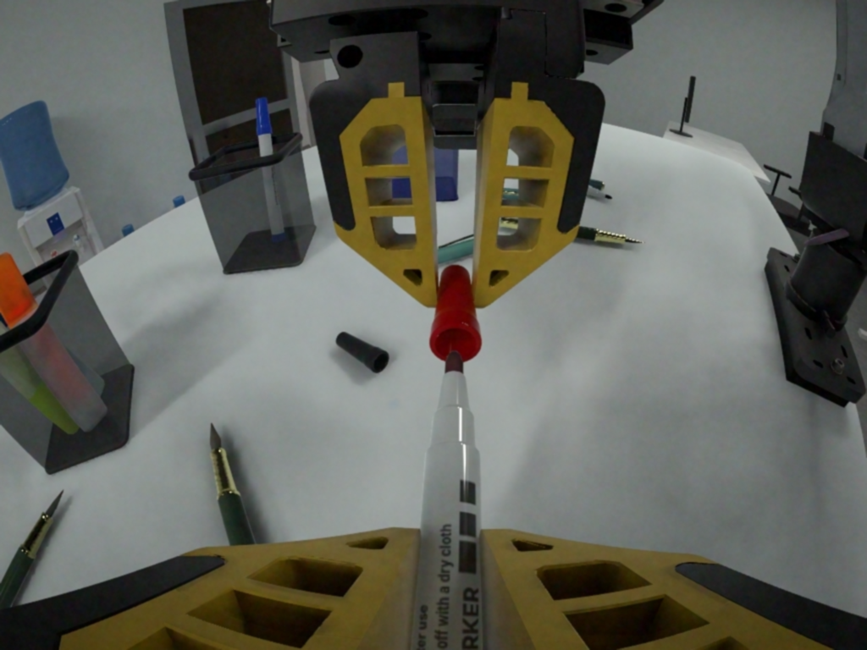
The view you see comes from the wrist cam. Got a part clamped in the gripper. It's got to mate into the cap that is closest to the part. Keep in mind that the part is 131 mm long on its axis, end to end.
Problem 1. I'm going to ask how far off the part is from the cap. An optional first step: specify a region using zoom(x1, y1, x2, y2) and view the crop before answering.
zoom(350, 300, 530, 480)
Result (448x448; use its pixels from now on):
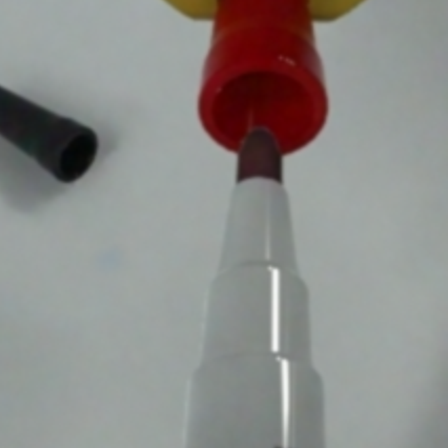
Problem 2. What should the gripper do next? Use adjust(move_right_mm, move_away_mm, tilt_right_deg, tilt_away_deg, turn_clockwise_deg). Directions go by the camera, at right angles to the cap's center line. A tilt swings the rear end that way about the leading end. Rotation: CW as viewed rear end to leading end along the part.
adjust(0.3, 0.5, 0, -6, 0)
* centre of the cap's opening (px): (263, 112)
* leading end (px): (260, 129)
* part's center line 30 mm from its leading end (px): (255, 394)
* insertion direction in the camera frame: [0.05, -0.61, 0.79]
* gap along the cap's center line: 3 mm
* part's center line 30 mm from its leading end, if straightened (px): (256, 375)
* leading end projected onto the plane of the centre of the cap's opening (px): (260, 108)
